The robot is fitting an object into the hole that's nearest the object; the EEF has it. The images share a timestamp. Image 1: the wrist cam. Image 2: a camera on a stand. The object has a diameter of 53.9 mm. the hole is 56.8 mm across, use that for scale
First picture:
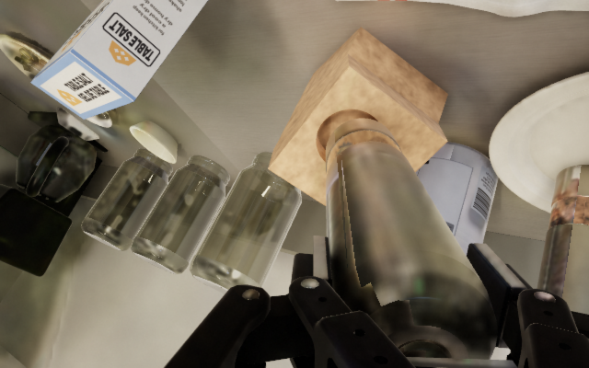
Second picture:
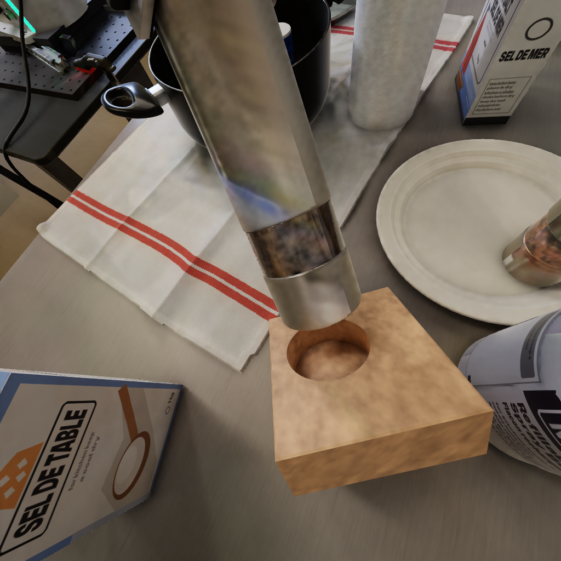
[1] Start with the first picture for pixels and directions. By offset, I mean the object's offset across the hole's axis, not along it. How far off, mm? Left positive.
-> -7.6 mm
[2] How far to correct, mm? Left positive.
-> 7.6 mm
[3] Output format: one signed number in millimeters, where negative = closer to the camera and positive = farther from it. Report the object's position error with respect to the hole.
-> -3.2
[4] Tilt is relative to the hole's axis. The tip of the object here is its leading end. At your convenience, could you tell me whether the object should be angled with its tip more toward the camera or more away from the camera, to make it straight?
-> Toward
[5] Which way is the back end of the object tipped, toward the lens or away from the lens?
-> Toward the lens
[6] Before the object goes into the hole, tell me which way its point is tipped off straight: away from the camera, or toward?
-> Away
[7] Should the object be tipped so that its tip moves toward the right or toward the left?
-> Its tip should move toward the right.
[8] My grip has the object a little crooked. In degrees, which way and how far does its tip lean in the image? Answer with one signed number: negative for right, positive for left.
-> 3°
